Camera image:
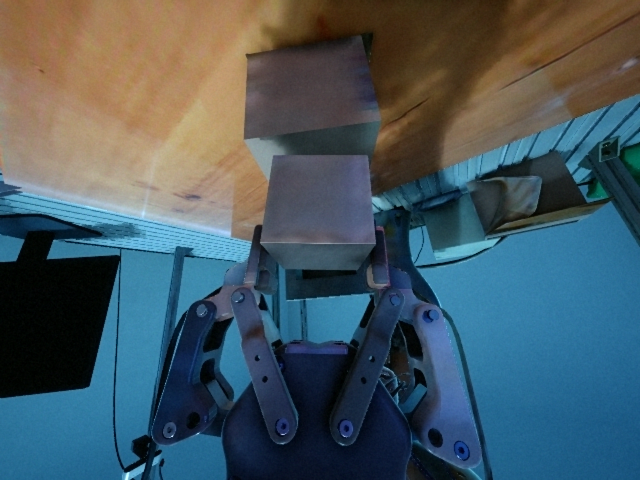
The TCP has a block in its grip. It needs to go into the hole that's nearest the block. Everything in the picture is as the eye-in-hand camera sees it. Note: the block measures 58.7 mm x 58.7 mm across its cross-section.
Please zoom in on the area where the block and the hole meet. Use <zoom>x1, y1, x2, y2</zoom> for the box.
<zoom>260, 170, 410, 320</zoom>
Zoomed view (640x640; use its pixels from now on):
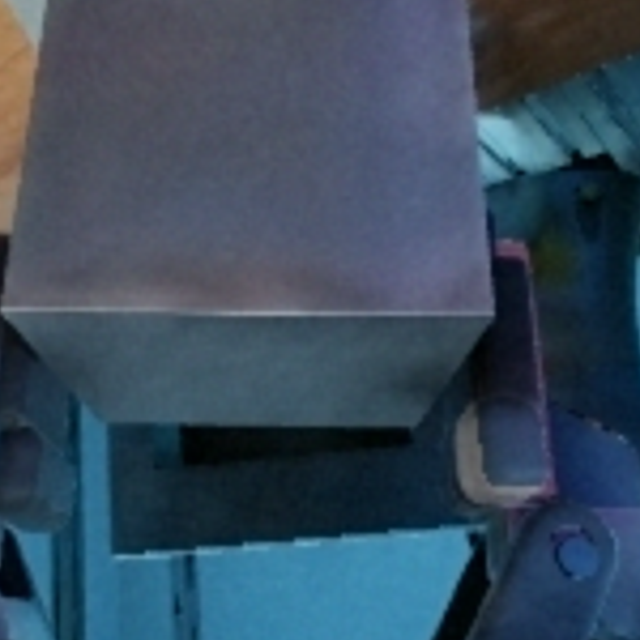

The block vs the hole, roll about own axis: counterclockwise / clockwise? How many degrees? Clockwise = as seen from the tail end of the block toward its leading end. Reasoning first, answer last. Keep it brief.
Across its leading end, its midline runs from [112, 278] to [408, 281]
Matched to the hole, that would run from [112, 292] to [407, 268]
So it's rolled about 6° clockwise
Answer: 6° clockwise

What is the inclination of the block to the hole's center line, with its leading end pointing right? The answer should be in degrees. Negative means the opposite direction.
-6

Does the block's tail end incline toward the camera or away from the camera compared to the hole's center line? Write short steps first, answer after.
Leading end at [259, 280]
50 mm back along its center line: [252, 141]
If it were straight, that would be at [220, 168]
The difference has a component of 14.4 px away from the camera
At about 6.38 px/mm, that's 14.4 / 6.38 = 2.3 mm
Its tail end leans asin(2.3 / 50) = 3° that way, so its leading end points toward the camera
Answer: away

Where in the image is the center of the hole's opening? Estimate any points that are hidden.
[269, 331]

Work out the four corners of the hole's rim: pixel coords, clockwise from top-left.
[143, 231], [378, 202], [412, 444], [153, 469]

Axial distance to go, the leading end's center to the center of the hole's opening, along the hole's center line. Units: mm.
Hard to tell from this far: about 27 to 48 mm. A closer look would settle it.

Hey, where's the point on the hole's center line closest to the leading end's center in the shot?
[249, 281]
